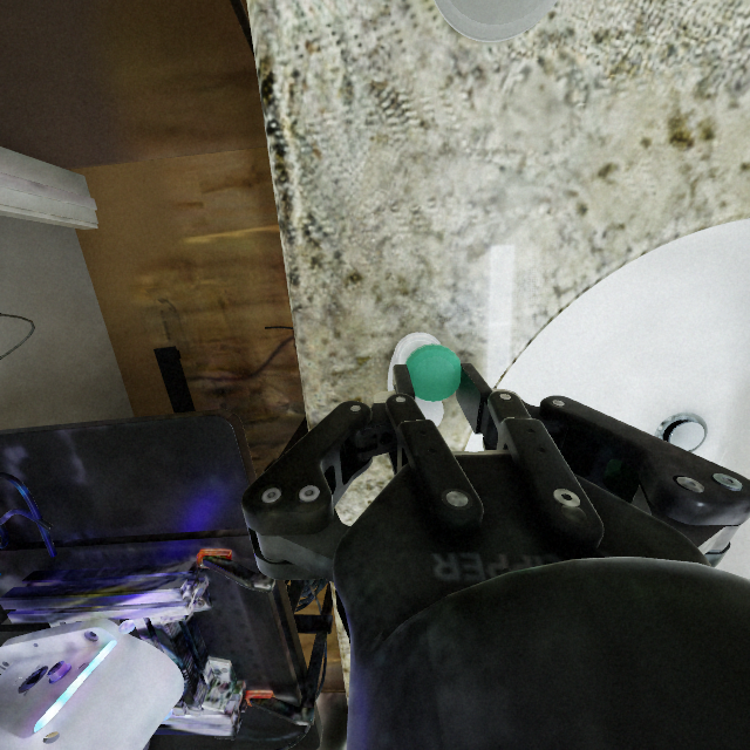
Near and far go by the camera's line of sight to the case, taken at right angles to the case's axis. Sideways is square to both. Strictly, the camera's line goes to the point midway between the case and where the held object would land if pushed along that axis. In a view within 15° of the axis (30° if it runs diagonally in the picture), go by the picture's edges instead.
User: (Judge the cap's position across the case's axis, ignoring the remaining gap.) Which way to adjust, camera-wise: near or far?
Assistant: Near.
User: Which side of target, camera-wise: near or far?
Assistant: Far.
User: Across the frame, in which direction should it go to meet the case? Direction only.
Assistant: left
